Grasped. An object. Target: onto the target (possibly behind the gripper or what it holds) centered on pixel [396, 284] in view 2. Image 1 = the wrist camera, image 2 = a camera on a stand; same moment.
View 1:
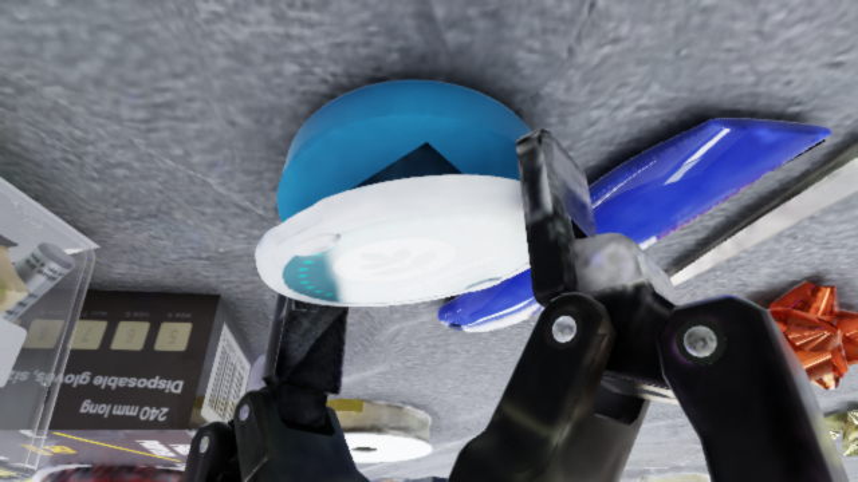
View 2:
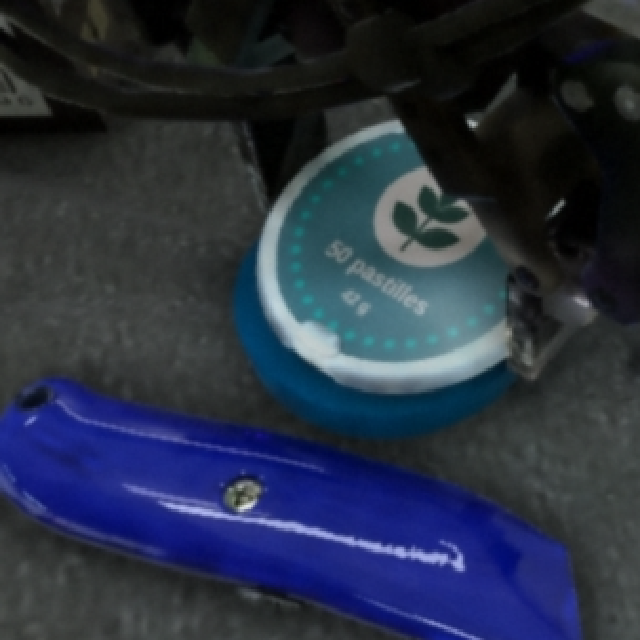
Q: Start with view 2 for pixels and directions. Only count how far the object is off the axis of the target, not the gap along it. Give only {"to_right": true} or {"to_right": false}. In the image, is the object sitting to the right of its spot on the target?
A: {"to_right": true}
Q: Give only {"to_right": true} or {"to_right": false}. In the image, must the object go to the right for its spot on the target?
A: {"to_right": false}
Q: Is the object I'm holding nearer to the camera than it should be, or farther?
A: It's farther than it should be.
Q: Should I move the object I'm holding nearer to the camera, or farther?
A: I should move it nearer.
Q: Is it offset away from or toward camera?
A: Away
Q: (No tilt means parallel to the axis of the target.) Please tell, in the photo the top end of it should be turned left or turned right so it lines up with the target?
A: right
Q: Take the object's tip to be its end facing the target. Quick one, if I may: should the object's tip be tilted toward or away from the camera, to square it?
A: Toward
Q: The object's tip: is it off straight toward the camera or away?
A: Away, by 10°.
